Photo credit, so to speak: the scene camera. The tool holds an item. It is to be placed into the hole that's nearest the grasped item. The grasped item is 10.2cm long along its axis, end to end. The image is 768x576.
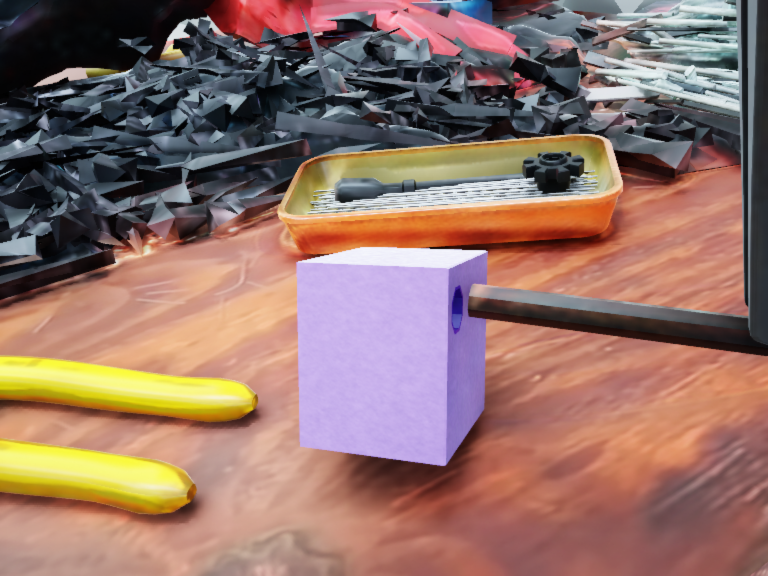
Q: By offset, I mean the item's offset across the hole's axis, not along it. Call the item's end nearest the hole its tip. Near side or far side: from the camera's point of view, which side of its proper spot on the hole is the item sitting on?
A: Near side
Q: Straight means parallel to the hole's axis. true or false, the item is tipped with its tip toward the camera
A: true
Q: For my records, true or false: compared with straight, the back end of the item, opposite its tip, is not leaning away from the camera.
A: False
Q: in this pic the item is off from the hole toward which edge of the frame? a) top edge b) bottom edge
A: a
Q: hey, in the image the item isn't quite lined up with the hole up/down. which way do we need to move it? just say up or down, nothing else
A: down
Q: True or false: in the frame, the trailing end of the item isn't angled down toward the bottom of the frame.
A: False
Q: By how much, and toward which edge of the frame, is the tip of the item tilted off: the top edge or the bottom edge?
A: 3.9° toward the top edge
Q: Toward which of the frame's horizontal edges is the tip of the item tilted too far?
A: Toward the top edge
